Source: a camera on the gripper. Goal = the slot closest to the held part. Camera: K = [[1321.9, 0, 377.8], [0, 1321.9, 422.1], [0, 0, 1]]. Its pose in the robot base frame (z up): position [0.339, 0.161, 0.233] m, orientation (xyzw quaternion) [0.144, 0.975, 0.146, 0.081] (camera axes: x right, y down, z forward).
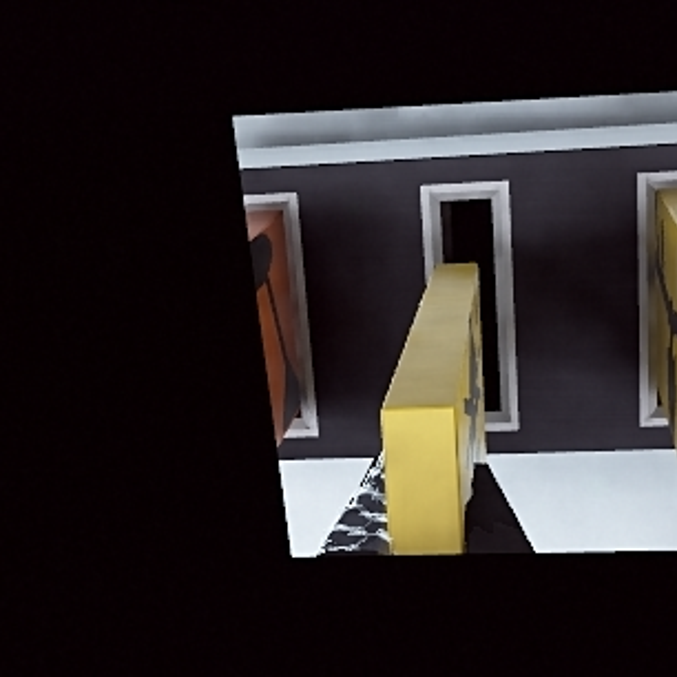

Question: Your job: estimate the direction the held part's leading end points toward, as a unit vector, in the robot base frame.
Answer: [0.04, 0.04, -1.00]
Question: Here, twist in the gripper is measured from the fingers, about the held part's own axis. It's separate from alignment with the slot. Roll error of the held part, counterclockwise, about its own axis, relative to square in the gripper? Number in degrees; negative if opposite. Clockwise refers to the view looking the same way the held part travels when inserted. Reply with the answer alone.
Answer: 0
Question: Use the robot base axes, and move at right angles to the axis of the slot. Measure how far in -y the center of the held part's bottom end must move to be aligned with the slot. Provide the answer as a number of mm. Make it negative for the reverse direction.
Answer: 7.6
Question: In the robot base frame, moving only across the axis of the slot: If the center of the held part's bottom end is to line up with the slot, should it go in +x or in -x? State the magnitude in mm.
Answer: 3.7 mm -x
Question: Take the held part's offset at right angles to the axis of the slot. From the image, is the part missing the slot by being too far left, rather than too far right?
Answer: Yes
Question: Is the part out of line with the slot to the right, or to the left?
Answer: left
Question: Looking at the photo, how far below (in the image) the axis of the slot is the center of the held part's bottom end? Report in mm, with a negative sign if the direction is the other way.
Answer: 8.4
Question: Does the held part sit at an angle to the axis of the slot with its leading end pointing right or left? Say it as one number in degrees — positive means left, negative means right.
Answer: 1
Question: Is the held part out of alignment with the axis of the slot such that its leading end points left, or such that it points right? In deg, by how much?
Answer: 1° left
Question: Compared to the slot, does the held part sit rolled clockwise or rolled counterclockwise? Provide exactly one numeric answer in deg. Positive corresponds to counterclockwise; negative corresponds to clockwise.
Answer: -1
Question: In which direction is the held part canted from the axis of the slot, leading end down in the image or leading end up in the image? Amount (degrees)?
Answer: 3° down
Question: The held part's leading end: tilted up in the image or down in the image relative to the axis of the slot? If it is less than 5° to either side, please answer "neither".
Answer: neither
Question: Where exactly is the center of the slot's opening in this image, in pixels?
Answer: [470, 310]
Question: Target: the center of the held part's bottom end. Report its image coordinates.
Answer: [460, 367]
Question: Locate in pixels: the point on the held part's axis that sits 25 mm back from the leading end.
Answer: [454, 406]
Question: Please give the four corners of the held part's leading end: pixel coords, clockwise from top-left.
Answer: [433, 264], [478, 262], [486, 467], [443, 469]
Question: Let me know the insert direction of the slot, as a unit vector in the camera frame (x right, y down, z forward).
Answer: [0.12, -0.31, 0.94]
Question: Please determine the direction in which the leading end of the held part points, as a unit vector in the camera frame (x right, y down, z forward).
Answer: [0.09, -0.26, 0.96]
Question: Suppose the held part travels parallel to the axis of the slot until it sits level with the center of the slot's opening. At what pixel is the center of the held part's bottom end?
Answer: [462, 360]
